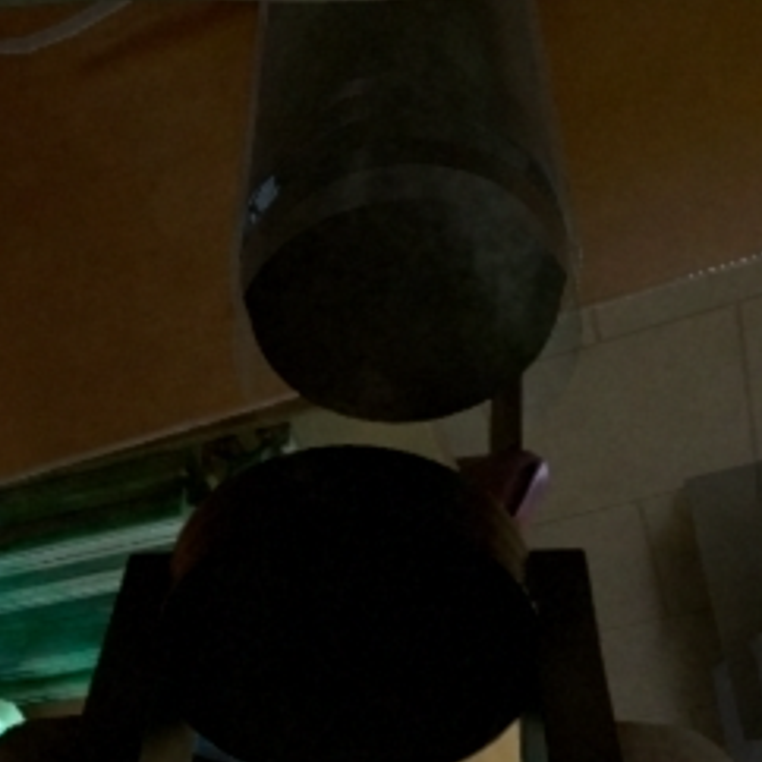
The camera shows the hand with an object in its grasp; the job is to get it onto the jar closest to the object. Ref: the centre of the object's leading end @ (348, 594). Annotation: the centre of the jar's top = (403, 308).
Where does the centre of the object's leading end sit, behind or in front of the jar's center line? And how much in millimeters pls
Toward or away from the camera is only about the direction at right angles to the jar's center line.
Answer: behind, 23.9 mm
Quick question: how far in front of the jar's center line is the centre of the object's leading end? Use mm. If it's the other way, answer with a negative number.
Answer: -23.9
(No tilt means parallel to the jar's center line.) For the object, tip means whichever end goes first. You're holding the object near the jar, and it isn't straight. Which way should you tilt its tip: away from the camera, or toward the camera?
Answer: toward
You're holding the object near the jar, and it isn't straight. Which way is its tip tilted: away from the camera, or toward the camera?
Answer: away
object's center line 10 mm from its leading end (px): (347, 651)
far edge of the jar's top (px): (400, 424)
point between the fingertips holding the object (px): (354, 603)
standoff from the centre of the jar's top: 23.9 mm
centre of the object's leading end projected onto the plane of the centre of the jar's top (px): (350, 455)
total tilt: 10 deg
